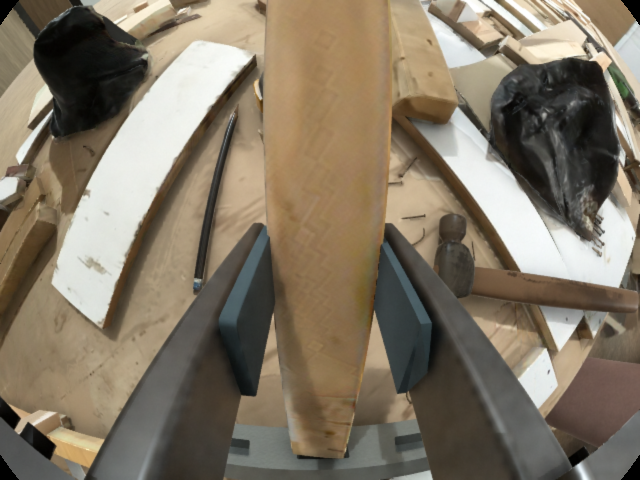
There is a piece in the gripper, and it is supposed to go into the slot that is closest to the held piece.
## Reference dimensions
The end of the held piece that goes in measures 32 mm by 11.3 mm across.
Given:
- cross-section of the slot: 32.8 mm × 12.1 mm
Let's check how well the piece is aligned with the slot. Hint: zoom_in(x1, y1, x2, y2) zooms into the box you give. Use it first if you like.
zoom_in(250, 340, 390, 480)
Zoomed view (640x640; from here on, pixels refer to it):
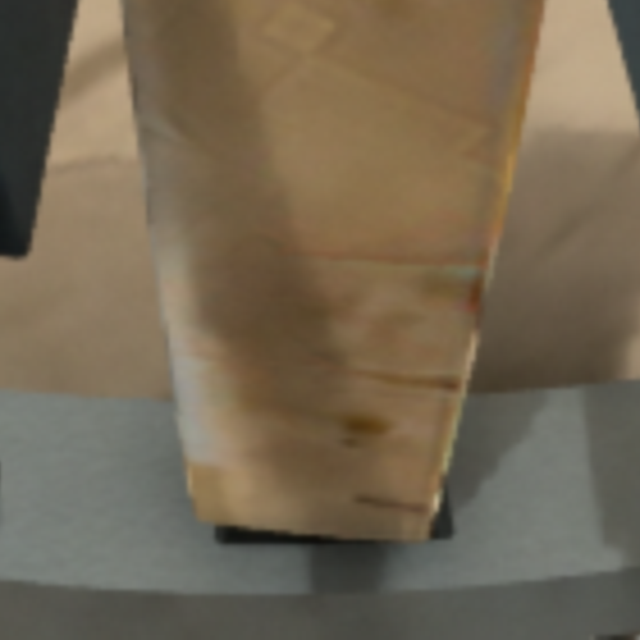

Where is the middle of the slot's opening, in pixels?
(333, 507)

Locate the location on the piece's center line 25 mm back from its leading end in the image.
(317, 433)

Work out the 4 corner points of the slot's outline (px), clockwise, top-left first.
(215, 470), (447, 465), (454, 538), (213, 544)

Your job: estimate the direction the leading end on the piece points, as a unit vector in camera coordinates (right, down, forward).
[-0.01, 0.92, 0.40]

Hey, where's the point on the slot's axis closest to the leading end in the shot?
(333, 503)

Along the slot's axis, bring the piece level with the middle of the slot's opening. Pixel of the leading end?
(315, 504)

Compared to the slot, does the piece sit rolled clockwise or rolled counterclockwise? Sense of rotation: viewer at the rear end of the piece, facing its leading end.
Clockwise

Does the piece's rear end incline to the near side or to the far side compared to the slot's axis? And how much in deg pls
1 degree to the far side

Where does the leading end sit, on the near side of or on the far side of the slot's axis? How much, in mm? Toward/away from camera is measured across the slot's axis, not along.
0 mm
